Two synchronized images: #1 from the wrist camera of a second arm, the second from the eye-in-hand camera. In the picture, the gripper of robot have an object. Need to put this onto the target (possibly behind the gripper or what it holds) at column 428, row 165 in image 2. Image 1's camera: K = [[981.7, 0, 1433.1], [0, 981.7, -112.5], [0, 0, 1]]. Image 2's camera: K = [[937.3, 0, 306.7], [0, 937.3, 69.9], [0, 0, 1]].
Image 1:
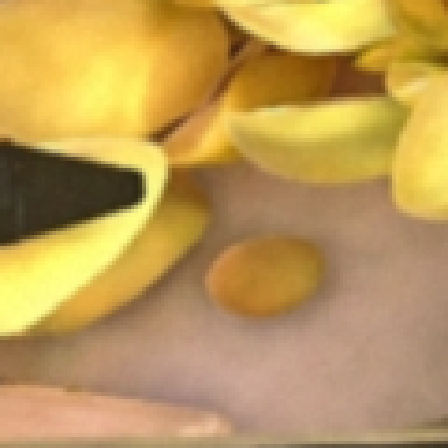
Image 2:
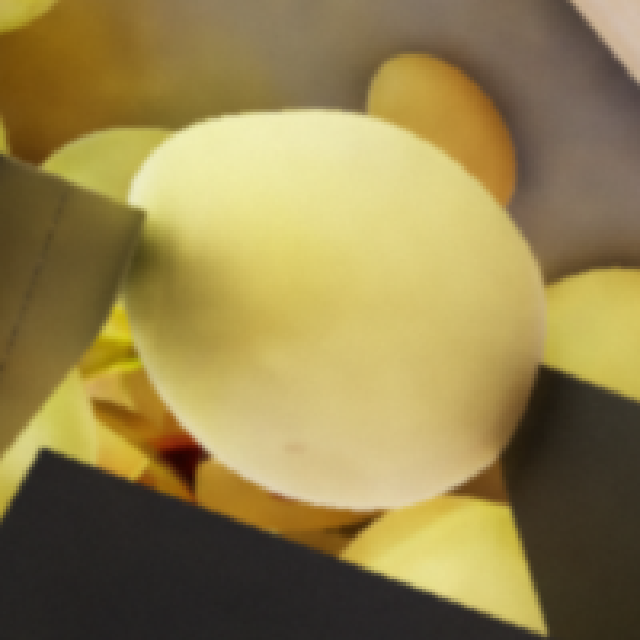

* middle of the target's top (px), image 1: [238, 267]
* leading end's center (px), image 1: [71, 233]
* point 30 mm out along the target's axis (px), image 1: [145, 247]
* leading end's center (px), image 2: [333, 288]
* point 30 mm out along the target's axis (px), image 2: [396, 239]
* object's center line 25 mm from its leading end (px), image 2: [308, 429]
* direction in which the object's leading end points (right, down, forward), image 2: [0.15, -0.54, 0.83]
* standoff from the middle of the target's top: 55.7 mm
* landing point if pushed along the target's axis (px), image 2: [409, 137]
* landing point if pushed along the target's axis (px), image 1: [253, 272]
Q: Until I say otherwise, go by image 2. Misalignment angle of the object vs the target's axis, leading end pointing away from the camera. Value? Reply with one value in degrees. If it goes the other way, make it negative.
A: -8
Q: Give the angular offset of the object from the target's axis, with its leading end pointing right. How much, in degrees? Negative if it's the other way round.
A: -12
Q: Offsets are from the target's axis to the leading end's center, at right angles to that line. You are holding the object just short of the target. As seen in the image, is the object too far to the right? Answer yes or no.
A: No
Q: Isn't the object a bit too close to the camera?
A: Yes
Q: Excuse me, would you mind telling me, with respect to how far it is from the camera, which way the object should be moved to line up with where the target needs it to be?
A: Farther from the camera
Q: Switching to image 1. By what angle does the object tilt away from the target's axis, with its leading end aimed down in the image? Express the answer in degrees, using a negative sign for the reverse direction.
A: +1
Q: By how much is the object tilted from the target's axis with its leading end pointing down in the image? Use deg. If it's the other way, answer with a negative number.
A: +1
